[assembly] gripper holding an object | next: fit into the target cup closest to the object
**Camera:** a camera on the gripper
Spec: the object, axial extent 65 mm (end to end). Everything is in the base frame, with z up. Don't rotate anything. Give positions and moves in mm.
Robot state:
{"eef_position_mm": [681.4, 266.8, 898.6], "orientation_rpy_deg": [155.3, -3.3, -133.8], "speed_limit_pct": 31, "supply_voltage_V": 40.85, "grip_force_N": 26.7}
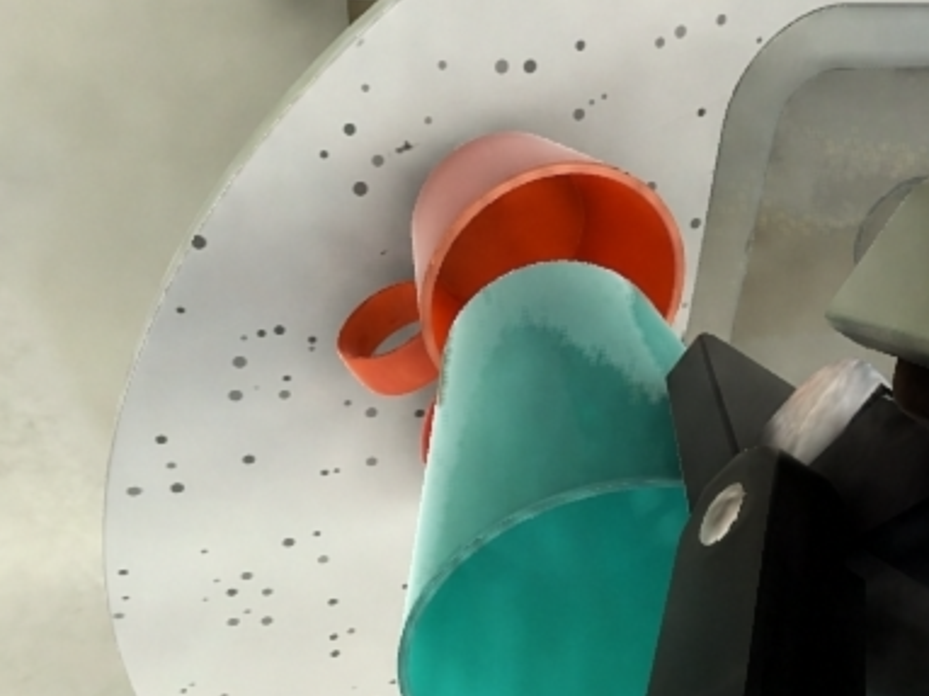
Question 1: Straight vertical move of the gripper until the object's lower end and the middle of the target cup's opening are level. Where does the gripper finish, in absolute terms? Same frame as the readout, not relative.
[681.4, 266.8, 859.4]
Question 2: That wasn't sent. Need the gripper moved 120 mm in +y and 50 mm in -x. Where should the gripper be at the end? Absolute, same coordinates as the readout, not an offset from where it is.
[631.4, 386.8, 898.6]
